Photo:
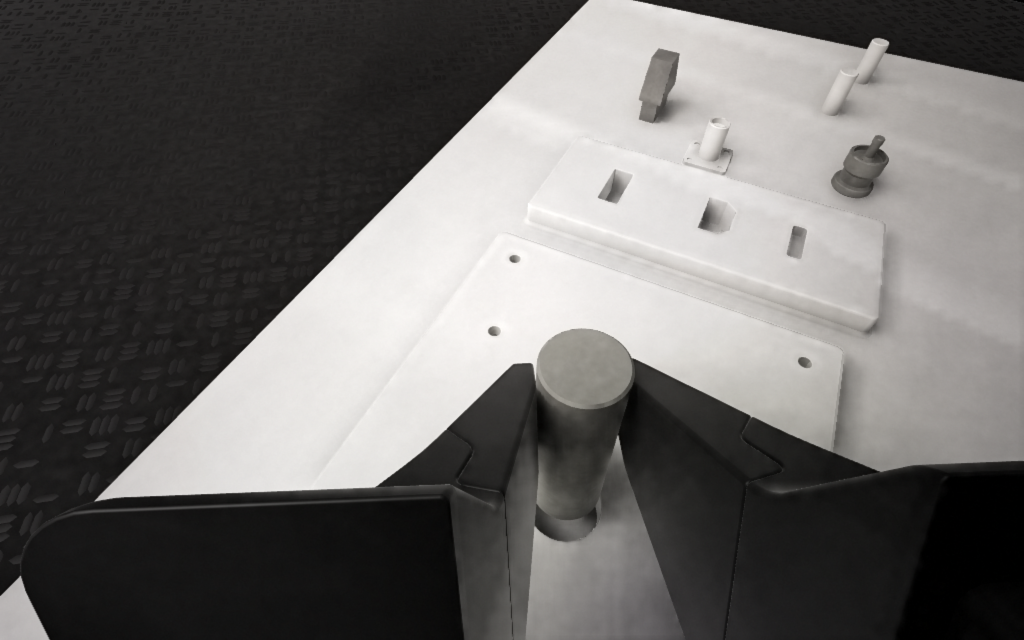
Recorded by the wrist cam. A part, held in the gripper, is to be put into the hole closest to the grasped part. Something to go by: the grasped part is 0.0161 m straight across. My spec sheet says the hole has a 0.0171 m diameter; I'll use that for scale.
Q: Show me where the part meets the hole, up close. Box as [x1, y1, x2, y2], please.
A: [420, 310, 710, 600]
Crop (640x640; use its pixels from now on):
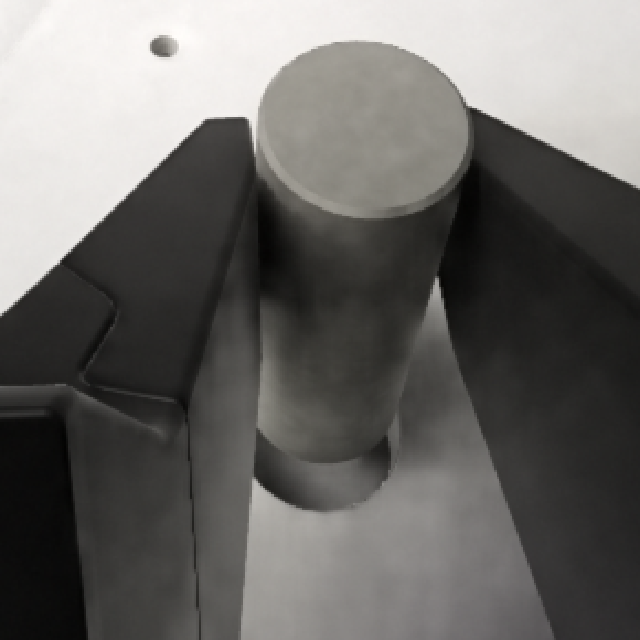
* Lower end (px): (321, 389)
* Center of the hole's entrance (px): (318, 425)
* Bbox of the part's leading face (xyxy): [244, 318, 397, 465]
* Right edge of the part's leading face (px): (396, 411)
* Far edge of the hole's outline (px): (337, 351)
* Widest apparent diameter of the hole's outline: 168 px
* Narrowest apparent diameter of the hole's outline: 156 px
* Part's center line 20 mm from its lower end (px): (335, 302)
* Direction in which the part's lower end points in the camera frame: [0.01, 0.64, 0.77]
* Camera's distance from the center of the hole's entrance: 13.4 cm
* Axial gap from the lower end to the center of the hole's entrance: 1.4 mm
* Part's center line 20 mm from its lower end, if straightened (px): (341, 305)
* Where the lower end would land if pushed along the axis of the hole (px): (319, 394)

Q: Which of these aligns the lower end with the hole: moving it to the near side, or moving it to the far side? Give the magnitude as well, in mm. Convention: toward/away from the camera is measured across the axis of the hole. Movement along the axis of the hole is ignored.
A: 3.3 mm to the near side

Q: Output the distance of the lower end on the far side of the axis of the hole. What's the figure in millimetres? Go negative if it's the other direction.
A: 3.3

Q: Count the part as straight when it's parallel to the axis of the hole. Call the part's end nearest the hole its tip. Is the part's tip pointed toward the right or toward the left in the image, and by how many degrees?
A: Toward the right, 1.8°
